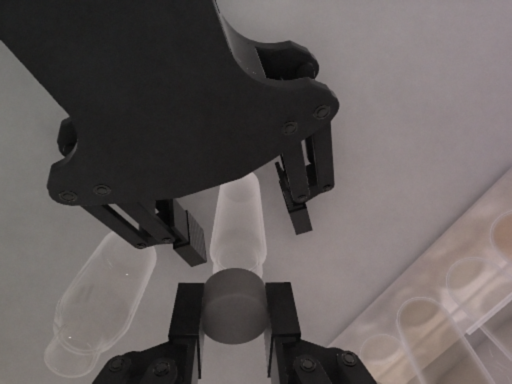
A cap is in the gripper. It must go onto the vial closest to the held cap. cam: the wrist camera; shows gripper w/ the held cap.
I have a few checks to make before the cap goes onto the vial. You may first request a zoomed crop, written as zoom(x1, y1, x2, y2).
zoom(190, 230, 290, 330)
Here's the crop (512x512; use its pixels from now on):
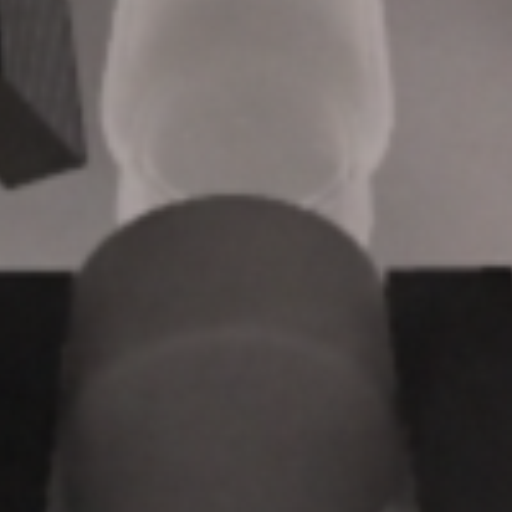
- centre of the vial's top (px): [245, 229]
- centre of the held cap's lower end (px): [226, 317]
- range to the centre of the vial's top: 11.6 cm
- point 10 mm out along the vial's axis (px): [243, 334]
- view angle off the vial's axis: 36 degrees
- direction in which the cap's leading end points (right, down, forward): [-0.05, -0.45, 0.89]
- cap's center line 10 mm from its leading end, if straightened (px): [223, 431]
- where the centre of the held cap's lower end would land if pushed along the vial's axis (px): [227, 289]
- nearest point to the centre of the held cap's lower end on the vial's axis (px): [245, 255]
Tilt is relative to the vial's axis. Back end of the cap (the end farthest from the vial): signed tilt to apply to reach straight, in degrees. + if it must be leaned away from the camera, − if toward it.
-4°
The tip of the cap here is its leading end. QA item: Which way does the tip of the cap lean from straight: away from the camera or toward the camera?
The tip leans 4° toward the camera.
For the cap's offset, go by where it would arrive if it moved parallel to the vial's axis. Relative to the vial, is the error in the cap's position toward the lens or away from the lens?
Away from the lens
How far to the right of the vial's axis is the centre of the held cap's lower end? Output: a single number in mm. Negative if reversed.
-1.0
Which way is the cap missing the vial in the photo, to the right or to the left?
It's missing it to the left.
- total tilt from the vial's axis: 4 degrees
